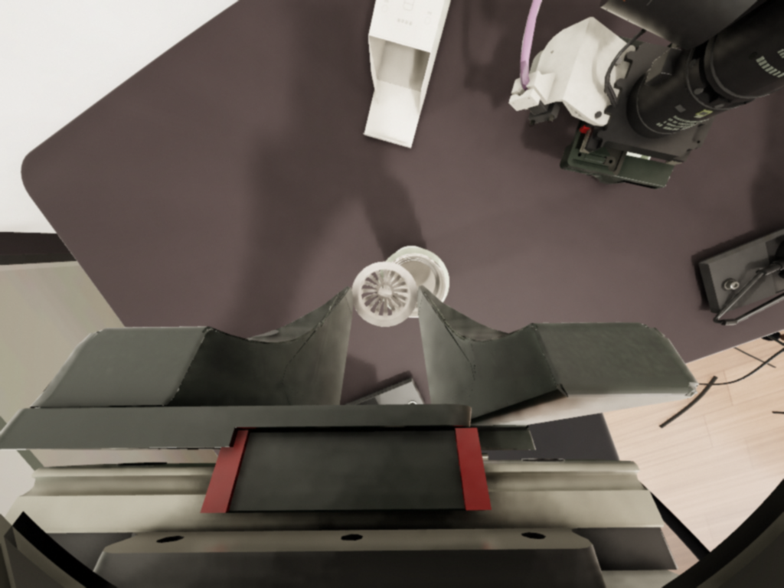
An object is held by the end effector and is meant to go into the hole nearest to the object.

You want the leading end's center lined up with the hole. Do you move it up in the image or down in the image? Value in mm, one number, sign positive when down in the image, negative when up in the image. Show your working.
Leading end at (385, 290), hole at (413, 287)
Gap along the axis ≈ 19.8 mm
Pushed straight in, it lands at (387, 285)
Its miss has a component of 1.4 px up in the image
Scale that way ≈ 1.26 px/mm
Offset = 1.4 / 1.26 = 1.1 mm
So: 1.1
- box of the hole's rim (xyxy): [383, 256, 444, 316]
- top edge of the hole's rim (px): (414, 256)
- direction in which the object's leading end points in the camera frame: [0.01, -0.20, 0.98]
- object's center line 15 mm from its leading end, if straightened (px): (383, 294)
